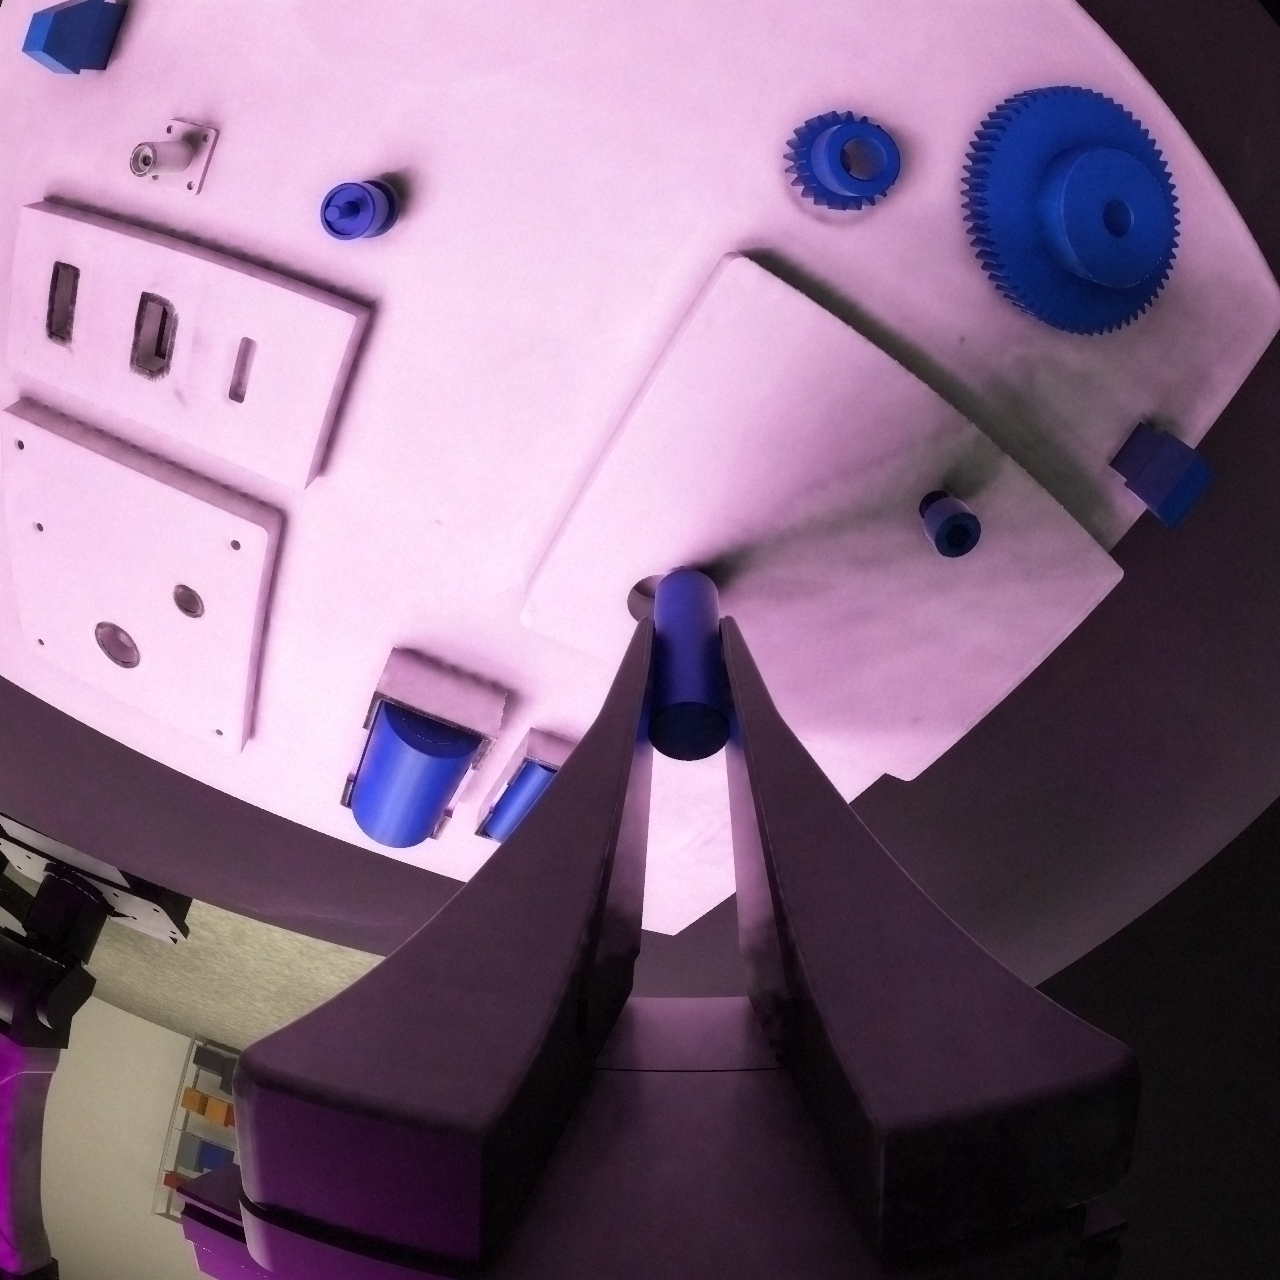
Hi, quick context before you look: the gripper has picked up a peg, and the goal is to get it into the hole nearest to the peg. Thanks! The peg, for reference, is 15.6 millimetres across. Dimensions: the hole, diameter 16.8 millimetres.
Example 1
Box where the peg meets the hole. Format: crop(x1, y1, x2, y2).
crop(530, 470, 830, 770)
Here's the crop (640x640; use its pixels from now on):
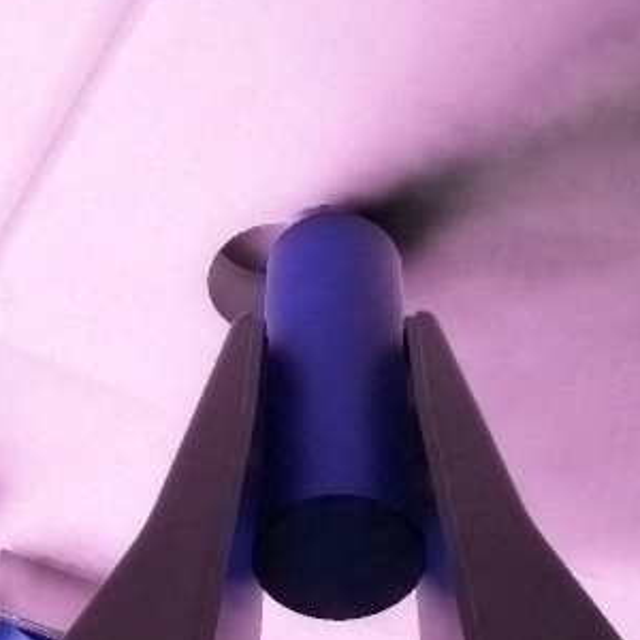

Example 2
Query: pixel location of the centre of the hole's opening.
[279, 282]

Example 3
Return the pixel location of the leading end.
[334, 268]

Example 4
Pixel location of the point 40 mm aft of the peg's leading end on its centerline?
[338, 496]

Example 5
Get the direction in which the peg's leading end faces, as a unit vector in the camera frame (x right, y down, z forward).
[0.05, -0.59, 0.81]

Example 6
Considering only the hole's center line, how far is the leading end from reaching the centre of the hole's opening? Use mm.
2.7 mm

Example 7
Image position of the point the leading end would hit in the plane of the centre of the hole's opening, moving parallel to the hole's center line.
[332, 255]

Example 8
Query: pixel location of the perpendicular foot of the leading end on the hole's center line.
[279, 296]

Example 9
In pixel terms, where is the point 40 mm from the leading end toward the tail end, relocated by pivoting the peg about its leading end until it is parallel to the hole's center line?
[362, 512]

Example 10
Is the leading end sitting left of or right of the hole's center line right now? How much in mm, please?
right, 6.6 mm

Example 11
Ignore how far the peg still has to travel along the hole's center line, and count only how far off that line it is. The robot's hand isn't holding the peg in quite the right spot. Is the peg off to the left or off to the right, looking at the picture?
It's off to the right.

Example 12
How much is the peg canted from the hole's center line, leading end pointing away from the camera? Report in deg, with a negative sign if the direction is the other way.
3.4

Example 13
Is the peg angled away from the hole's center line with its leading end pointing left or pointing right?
right

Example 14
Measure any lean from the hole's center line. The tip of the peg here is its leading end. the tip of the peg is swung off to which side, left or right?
right

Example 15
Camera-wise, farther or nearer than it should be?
Nearer

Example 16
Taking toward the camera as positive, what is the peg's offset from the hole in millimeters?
3.3 mm
